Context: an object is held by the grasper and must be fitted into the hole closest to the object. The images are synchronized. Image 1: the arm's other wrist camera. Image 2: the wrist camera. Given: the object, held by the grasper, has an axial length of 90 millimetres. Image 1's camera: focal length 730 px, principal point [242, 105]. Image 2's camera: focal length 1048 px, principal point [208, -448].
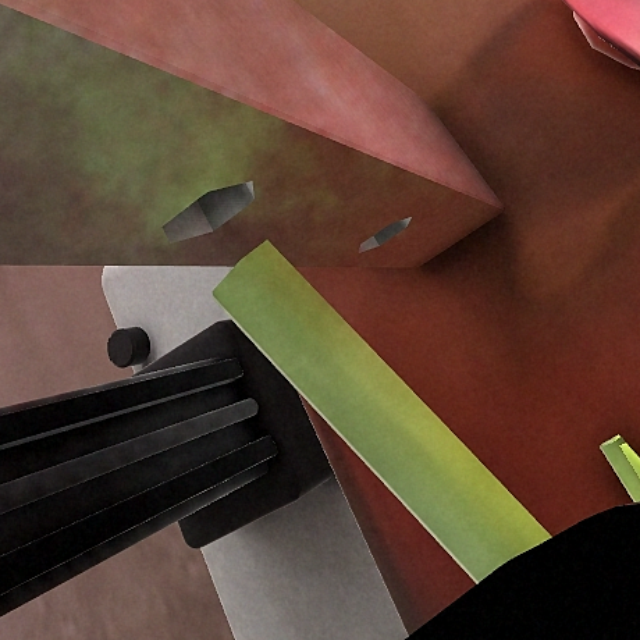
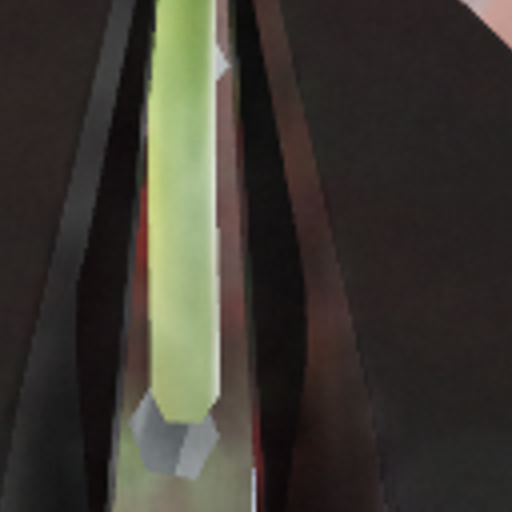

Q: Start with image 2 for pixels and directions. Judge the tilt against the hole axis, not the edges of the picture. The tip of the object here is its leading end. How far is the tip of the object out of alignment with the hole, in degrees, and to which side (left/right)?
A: 13 degrees, right
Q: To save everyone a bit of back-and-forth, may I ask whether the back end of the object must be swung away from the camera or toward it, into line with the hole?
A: Toward
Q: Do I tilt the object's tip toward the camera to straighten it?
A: No.
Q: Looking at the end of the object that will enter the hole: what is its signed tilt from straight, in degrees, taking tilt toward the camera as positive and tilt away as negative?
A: 9°
